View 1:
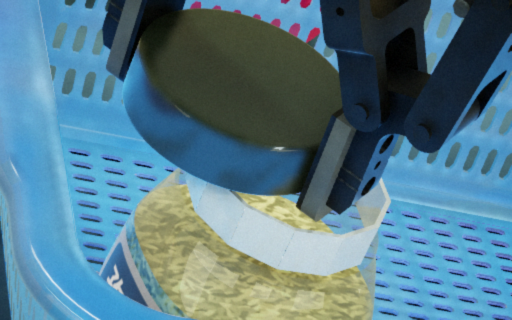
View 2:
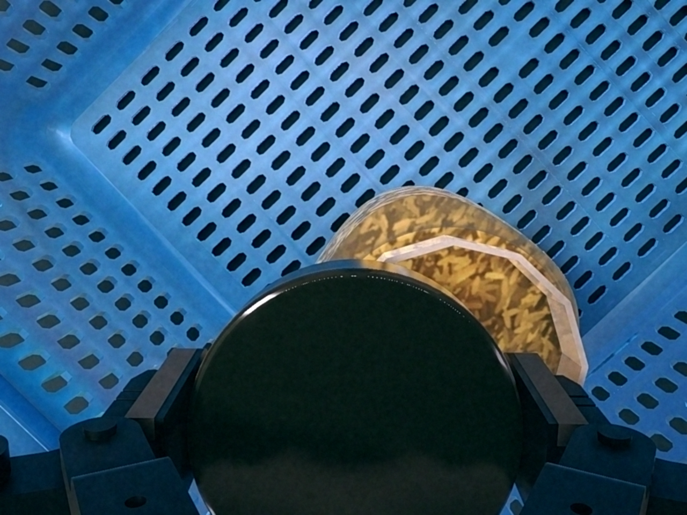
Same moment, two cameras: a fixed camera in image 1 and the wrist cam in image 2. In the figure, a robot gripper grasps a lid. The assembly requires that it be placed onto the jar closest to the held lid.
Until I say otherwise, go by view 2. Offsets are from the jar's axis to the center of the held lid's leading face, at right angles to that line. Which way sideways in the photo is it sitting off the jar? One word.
left
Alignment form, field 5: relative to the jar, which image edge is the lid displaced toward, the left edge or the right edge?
Left edge
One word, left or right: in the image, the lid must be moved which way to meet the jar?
right
